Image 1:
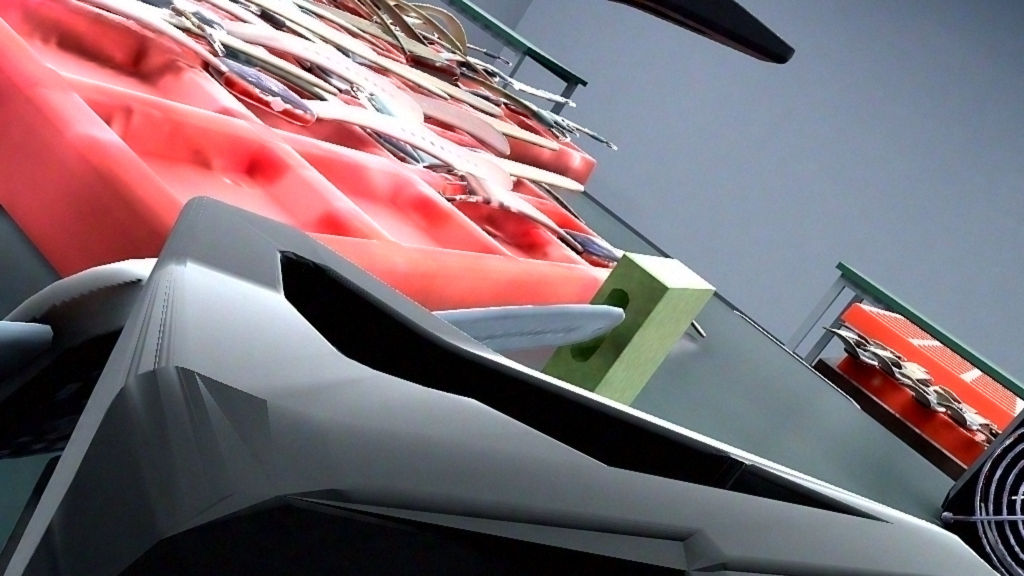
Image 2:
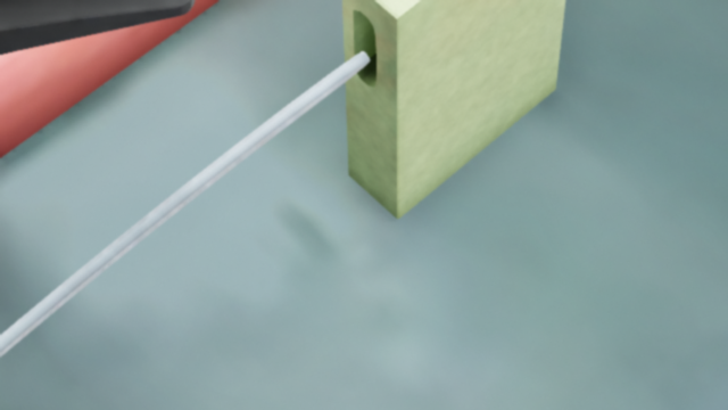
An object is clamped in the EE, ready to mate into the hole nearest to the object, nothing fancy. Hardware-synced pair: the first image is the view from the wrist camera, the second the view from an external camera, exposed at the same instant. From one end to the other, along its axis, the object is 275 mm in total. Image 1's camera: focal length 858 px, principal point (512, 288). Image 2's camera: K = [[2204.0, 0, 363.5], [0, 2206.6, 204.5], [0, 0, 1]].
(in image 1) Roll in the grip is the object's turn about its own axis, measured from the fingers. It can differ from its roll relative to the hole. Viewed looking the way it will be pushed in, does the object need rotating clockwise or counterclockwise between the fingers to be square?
counterclockwise

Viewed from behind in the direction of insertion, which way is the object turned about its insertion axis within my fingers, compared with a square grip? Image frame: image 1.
Clockwise

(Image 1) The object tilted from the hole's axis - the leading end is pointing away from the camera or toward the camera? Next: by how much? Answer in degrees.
away, 0.4 degrees

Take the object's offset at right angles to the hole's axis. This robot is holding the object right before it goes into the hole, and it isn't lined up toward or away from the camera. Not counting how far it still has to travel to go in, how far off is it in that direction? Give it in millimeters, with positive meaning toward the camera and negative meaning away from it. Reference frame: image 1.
+3.3 mm

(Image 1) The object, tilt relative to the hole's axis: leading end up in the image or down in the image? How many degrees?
down, 0.6 degrees

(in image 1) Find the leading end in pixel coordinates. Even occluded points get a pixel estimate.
(608, 326)

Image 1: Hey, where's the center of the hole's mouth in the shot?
(600, 326)

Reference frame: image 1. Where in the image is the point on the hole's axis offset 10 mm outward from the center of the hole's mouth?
(586, 327)

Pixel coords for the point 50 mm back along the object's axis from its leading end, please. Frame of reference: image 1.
(531, 329)

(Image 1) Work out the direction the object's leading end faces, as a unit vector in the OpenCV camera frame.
[0.45, 0.02, 0.89]

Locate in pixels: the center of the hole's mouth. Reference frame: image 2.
(365, 50)

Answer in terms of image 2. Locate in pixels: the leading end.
(365, 57)

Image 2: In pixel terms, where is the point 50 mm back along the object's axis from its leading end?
(180, 200)

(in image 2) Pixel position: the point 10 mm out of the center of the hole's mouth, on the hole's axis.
(329, 78)

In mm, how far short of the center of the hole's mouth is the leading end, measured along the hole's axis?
2.2 mm

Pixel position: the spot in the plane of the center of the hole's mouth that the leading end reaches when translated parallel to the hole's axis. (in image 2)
(373, 51)

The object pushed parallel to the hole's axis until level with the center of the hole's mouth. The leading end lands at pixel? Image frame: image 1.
(611, 325)
